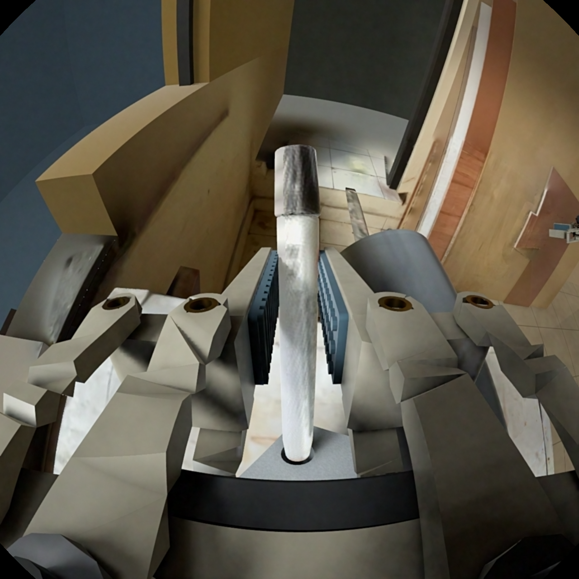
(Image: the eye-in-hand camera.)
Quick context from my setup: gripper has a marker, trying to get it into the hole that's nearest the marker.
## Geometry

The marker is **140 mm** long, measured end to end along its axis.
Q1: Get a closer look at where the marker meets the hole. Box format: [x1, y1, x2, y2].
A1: [230, 350, 370, 490]
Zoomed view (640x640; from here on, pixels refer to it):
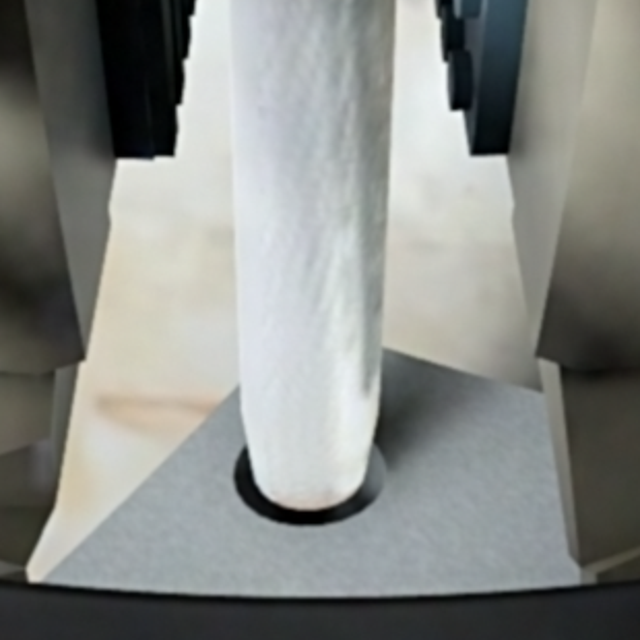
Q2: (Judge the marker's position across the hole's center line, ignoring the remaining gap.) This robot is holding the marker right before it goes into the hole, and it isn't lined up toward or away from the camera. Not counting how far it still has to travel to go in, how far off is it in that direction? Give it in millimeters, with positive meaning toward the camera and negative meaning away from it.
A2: +2 mm
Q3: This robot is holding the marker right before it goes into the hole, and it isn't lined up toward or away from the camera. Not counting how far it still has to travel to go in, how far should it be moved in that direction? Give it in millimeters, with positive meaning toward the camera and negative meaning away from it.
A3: -2 mm
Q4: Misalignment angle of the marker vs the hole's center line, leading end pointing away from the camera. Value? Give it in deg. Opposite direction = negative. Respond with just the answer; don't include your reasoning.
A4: 0.6
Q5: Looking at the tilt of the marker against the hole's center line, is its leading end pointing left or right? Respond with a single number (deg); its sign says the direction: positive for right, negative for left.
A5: -0.9
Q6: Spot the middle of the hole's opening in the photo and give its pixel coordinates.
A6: (307, 469)
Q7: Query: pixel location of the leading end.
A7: (307, 473)
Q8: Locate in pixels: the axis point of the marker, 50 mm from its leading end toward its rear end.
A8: (308, 113)
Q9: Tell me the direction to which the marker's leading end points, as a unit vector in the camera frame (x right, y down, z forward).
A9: [0.01, 0.98, 0.21]
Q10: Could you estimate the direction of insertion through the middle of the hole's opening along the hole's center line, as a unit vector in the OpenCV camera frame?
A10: [0.03, 0.98, 0.20]
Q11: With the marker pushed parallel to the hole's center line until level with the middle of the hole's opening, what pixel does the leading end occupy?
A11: (307, 481)
